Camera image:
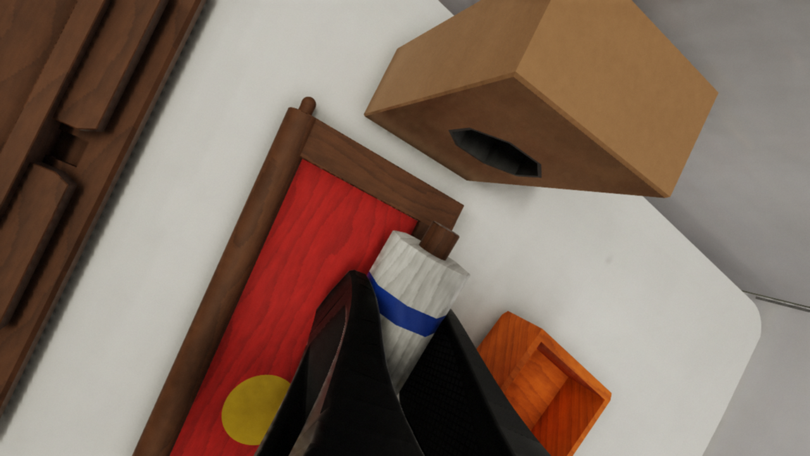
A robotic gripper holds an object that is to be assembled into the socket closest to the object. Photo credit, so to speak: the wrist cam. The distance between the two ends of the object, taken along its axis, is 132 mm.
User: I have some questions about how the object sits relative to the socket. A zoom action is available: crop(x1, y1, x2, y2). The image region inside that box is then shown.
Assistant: crop(250, 76, 630, 456)
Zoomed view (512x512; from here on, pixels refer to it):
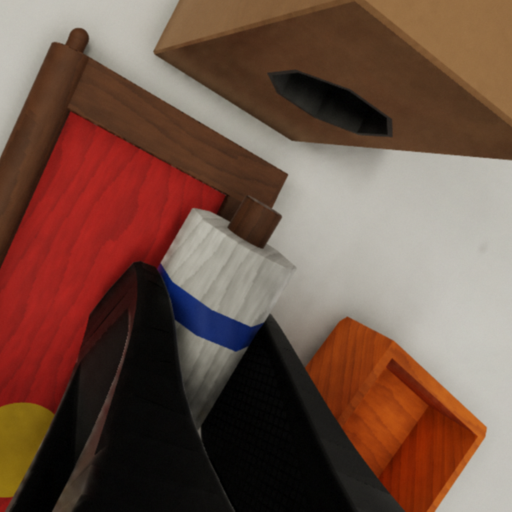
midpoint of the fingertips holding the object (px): (185, 316)
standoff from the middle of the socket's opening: 26.6 mm
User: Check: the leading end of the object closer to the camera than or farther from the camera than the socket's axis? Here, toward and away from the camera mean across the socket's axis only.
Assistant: closer
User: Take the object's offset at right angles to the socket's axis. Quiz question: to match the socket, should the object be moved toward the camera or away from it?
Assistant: Away from it
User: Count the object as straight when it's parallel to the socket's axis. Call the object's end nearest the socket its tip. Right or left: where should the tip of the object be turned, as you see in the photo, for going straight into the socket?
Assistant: left
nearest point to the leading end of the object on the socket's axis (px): (277, 213)
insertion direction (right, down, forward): [0.45, -0.89, 0.05]
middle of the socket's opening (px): (330, 105)
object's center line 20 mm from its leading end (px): (217, 284)
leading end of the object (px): (264, 205)
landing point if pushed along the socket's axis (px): (319, 94)
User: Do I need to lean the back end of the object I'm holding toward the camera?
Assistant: Yes.
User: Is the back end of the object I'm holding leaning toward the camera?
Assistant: No.
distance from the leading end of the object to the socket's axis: 4.9 mm
